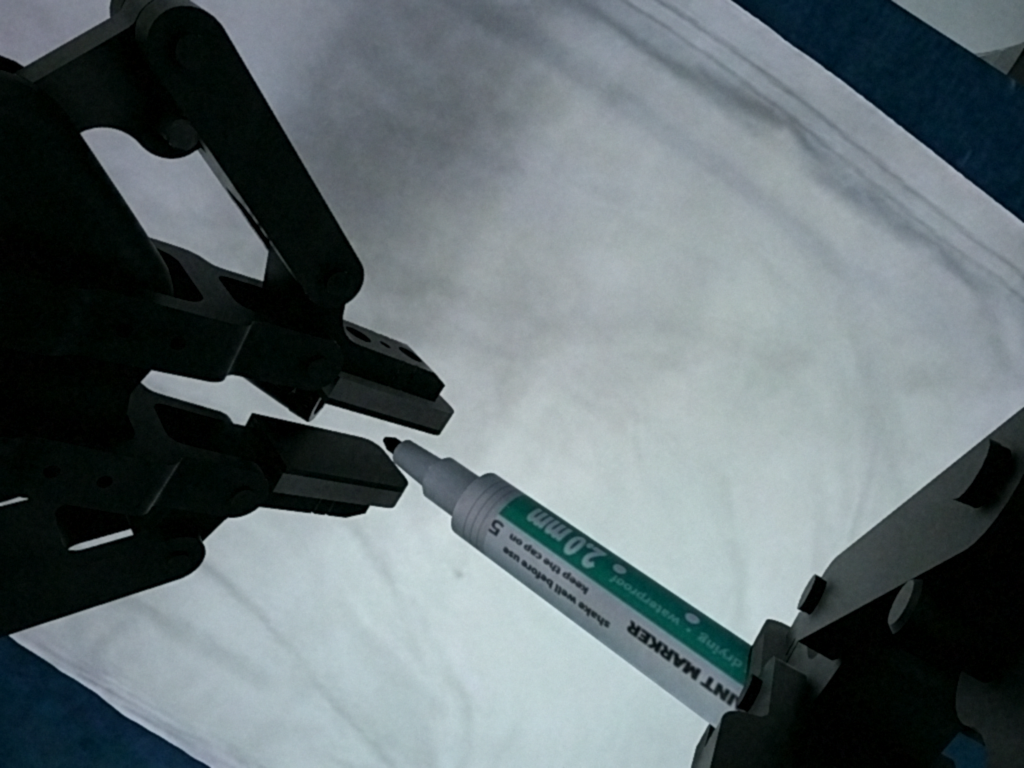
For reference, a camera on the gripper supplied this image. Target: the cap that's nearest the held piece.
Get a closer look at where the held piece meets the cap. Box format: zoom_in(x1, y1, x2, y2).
zoom_in(280, 310, 520, 550)
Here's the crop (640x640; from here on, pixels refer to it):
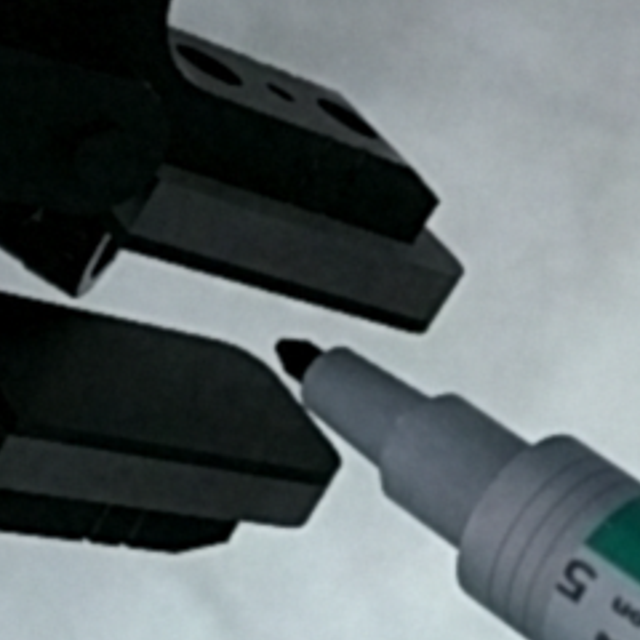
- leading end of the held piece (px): [279, 344]
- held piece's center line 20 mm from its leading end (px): [429, 450]
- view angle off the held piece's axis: 54.4°
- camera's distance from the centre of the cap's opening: 20.2 cm
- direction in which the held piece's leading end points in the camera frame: [-0.75, -0.44, 0.50]

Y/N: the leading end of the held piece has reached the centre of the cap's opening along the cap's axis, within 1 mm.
no
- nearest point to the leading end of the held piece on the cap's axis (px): [289, 329]
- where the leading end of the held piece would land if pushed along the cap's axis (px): [115, 242]

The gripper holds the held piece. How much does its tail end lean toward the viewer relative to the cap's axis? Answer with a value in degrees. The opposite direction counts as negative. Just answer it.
33.3
